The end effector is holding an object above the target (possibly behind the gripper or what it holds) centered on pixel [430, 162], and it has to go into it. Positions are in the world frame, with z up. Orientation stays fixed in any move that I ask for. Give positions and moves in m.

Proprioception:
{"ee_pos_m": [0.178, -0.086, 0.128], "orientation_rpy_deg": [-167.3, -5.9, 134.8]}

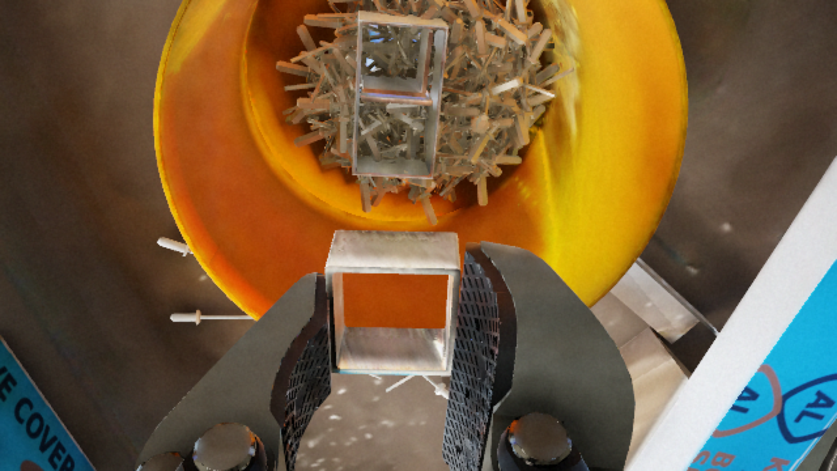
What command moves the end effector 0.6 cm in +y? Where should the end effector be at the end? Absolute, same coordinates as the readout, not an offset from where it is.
[0.178, -0.080, 0.128]
